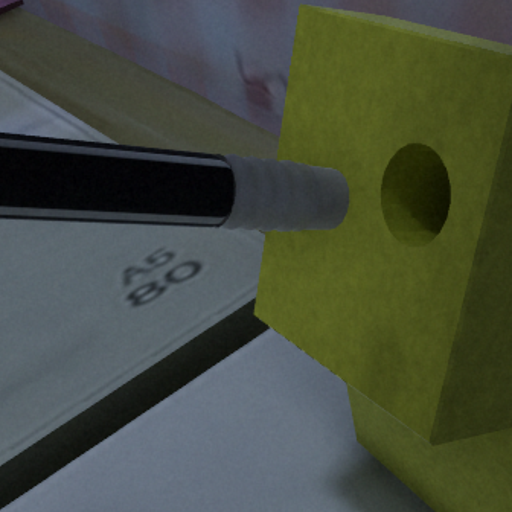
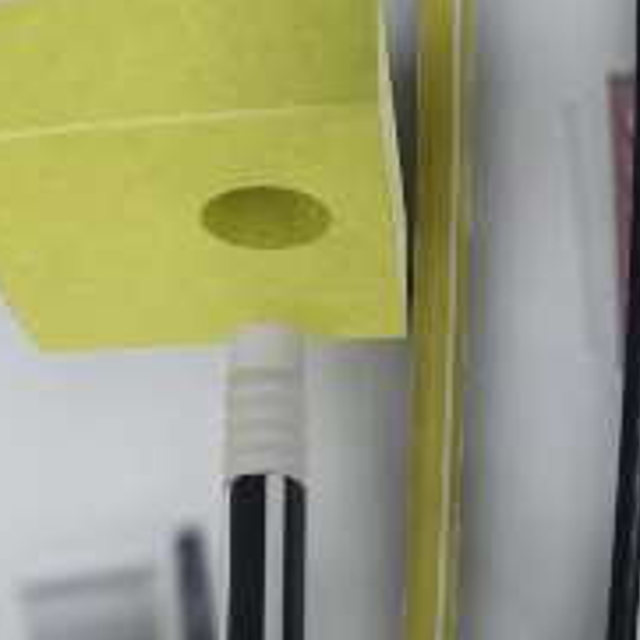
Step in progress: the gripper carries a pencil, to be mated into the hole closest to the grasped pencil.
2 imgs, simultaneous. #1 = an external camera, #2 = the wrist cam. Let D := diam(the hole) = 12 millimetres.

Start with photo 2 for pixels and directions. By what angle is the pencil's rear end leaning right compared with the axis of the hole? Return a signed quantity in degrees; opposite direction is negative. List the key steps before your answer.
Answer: Leading end at (267, 335)
20 mm back along its center line: (264, 541)
If it were straight, that would be at (262, 547)
The difference has a component of 1.2 px right
At about 11.91 px/mm, that's 1.2 / 11.91 = 0.1 mm
Its rear end leans asin(0.1 / 20) = 0° that way
Answer: 0
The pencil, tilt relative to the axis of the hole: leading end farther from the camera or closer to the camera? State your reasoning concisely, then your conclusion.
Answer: Leading end at (267, 335)
20 mm back along its center line: (264, 541)
If it were straight, that would be at (262, 547)
The difference has a component of 5.1 px closer to the camera
At about 3.44 px/mm, that's 5.1 / 3.44 = 1.5 mm
Its rear end leans asin(1.5 / 20) = 4° that way, so its leading end points farther from the camera
Answer: Farther
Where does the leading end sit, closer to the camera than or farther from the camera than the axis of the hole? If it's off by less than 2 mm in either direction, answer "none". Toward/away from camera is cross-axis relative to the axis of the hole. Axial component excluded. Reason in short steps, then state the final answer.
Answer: Photo 2: leading end at (267, 335), hole at (266, 219)
Photo 1: leading end at (334, 199), hole at (414, 195)
Let g be the gap along the axis, d the offset away from photo 2's camera, and s the offset to the right in photo 2
s ≈ 0.3 mm
In photo 2 it looks 10.5 mm out along the axis: 0.87 g + 0.5 d = 10.5
In photo 1 it looks 0.3 mm across the axis (down is positive): 0.9 d + 0.43 s = 0.3
Solving: g = 12.0 mm, d = 0.2 mm
Answer: none
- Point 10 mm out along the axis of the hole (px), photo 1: (346, 196)
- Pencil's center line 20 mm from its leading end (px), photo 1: (172, 188)
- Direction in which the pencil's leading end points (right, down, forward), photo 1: [0.78, -0.05, 0.62]
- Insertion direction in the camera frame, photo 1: [0.80, -0.10, 0.59]
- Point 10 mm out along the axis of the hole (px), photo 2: (263, 314)
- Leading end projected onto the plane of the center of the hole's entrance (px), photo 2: (269, 220)
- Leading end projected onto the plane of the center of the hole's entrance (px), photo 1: (415, 198)
